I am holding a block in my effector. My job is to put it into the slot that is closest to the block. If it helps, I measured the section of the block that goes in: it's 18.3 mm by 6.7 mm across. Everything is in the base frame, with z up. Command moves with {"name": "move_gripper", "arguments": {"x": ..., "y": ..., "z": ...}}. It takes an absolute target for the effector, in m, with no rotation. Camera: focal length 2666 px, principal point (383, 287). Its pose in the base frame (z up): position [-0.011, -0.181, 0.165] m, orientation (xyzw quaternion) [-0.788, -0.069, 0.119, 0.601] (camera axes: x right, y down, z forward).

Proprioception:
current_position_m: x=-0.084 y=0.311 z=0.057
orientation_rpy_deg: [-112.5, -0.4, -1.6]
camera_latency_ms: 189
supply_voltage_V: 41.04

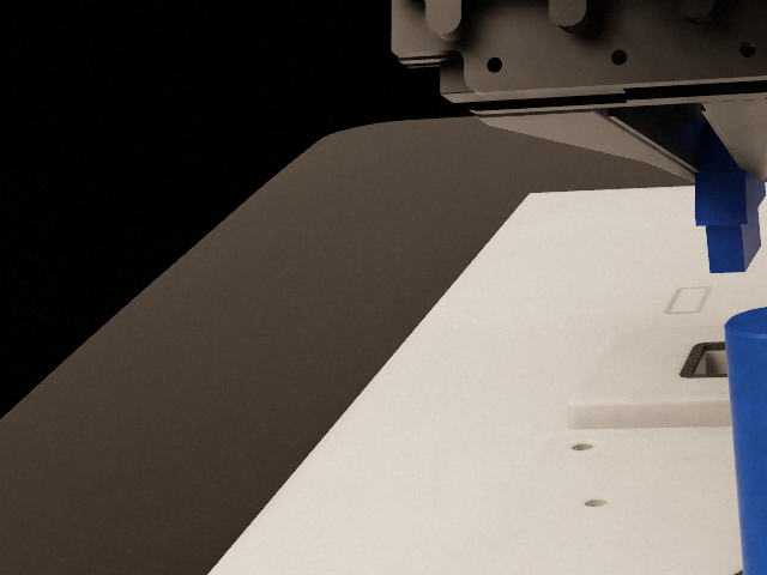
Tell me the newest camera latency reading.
189 ms
